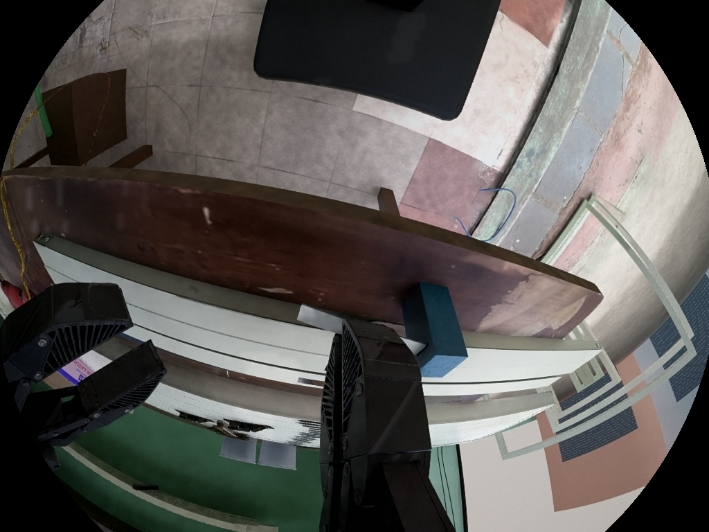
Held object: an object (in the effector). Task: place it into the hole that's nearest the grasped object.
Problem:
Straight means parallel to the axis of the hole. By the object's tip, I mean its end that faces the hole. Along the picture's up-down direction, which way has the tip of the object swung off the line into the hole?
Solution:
Downward
